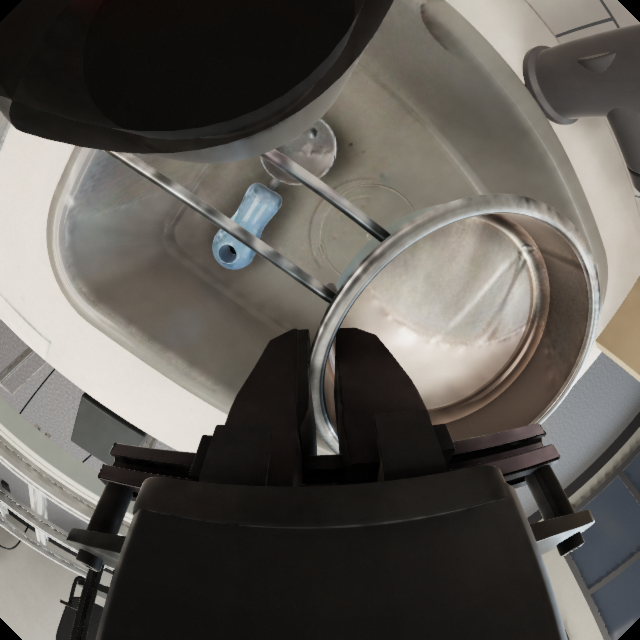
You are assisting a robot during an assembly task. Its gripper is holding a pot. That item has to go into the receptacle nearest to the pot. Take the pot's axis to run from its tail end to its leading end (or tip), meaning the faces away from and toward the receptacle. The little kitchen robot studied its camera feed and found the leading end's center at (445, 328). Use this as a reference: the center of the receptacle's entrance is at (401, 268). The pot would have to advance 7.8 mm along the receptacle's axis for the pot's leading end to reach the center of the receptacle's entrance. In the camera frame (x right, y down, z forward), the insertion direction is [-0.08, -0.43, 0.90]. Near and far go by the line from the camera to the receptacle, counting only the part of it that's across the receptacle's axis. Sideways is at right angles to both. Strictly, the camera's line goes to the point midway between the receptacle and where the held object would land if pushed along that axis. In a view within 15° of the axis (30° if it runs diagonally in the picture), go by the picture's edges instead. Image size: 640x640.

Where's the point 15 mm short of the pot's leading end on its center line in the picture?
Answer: (463, 351)
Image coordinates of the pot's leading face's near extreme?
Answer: (361, 251)
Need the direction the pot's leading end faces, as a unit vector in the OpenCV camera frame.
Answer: [-0.05, -0.46, 0.89]
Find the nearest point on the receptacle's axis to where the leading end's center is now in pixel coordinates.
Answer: (409, 275)
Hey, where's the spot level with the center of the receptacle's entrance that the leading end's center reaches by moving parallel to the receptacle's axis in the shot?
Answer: (436, 319)
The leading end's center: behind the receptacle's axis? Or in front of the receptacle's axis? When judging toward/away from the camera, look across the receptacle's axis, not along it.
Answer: Behind
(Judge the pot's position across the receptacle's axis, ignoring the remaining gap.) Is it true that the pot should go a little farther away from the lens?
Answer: No
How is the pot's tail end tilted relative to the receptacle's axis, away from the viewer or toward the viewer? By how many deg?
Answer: 0 deg
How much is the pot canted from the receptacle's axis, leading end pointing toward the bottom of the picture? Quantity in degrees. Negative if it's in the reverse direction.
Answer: -3
